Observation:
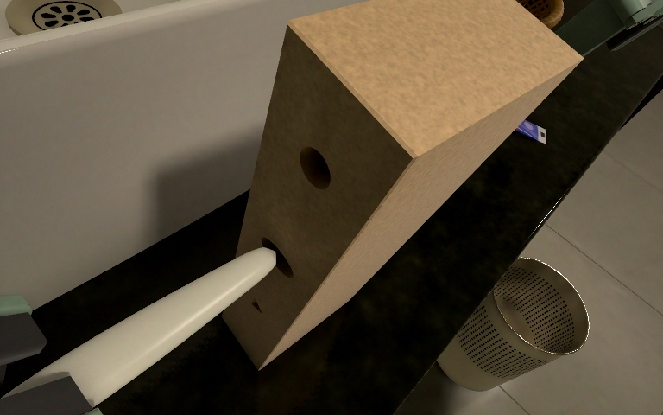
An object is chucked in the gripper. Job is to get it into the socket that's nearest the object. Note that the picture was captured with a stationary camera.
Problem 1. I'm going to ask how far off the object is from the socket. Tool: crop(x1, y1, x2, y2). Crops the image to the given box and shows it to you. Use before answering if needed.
crop(110, 140, 360, 390)
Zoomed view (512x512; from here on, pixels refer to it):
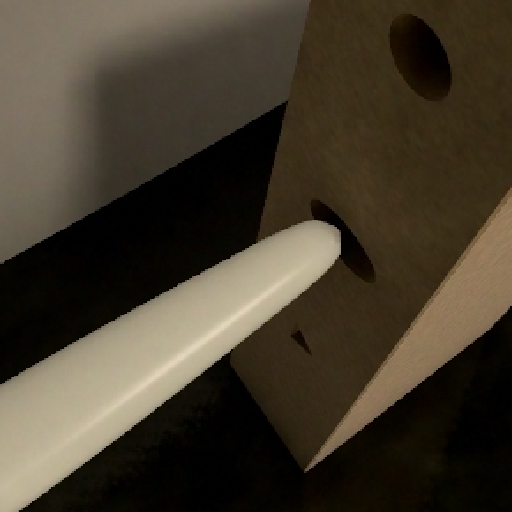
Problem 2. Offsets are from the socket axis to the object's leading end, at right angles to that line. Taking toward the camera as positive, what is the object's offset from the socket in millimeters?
5.5 mm
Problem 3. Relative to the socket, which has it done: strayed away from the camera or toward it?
toward
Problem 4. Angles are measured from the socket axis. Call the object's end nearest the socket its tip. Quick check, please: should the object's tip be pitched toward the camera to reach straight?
No
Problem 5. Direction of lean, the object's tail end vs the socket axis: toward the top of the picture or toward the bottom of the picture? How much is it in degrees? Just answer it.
1.8° down
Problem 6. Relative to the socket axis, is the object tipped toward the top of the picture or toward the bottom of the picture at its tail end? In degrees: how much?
1.8° down
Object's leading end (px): x=337, y=230
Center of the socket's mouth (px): x=342, y=240
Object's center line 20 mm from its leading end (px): x=193, y=324
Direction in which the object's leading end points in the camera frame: [0.75, -0.48, 0.45]
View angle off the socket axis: 68.3°
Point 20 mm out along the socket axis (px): x=206, y=325
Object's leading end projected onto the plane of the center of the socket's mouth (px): x=350, y=222
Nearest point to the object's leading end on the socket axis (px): x=329, y=248
